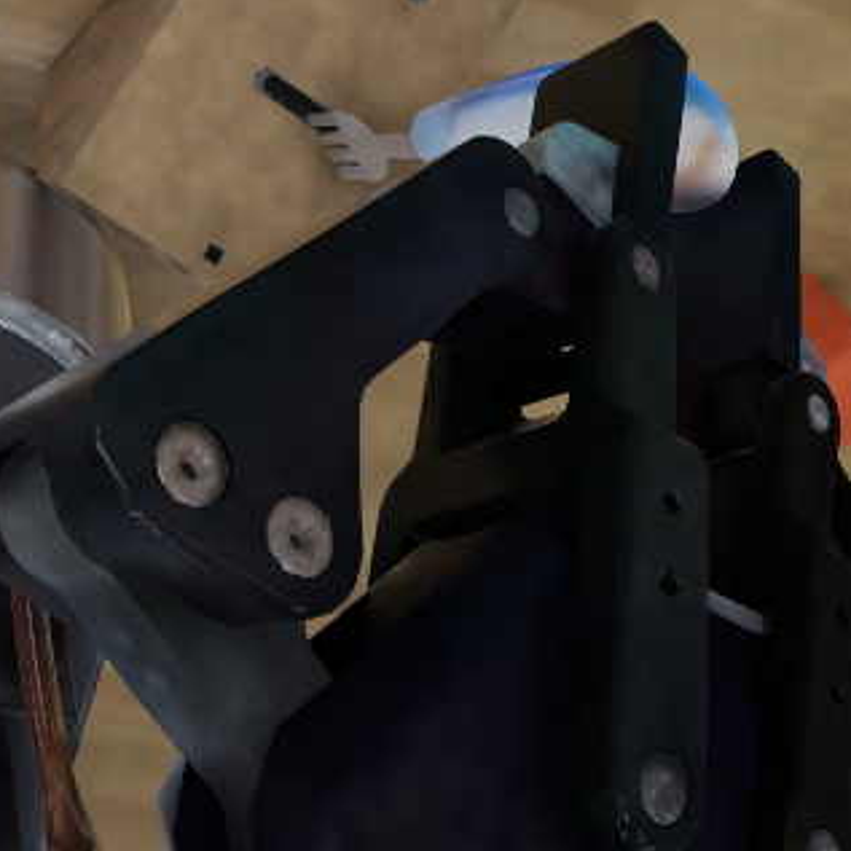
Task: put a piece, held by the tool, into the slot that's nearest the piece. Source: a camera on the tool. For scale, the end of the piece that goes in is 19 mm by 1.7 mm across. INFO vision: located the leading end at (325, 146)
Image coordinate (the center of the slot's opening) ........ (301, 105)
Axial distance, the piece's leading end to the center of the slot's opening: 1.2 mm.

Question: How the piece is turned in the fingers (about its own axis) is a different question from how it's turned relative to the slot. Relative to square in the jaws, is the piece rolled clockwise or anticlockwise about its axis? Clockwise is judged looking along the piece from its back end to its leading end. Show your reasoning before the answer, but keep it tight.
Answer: Across its leading end, its midline runs from (307, 114) to (343, 177)
Square in the fingers, that would run from (298, 123) to (352, 168)
So it's rolled about 21° clockwise
So: Clockwise
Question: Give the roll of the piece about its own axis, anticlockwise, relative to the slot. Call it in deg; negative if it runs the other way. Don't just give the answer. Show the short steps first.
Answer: Across its leading end, its midline runs from (307, 114) to (343, 177)
Matched to the slot, that would run from (296, 126) to (354, 165)
So it's rolled about 27° clockwise
So: -27
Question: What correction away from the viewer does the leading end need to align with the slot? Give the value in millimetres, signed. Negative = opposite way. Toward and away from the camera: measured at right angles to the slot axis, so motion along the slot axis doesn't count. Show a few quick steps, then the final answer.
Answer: Leading end at (325, 146), slot at (301, 105)
Gap along the axis ≈ 1.2 mm
Pushed straight in, it lands at (324, 146)
Its miss has a component of 20.1 px away from the viewer
Scale that way ≈ 3.96 px/mm
Offset = 20.1 / 3.96 = 5.1 mm
So: -5.1
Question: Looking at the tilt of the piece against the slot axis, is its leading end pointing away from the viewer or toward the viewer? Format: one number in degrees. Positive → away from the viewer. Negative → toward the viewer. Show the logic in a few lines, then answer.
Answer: If it were straight, the piece would be seen about 20° from end-on
It's seen about 21° from end-on
Its back end leans 21 - 20 = 1° away from the viewer, so its leading end points toward the viewer
So: -1
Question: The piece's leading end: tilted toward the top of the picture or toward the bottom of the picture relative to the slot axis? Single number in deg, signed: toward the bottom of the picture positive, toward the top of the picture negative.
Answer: 0
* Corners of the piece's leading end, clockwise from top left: (305, 116), (310, 112), (346, 175), (341, 179)
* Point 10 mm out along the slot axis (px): (315, 104)
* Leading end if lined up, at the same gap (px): (303, 105)
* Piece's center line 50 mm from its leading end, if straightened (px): (413, 145)
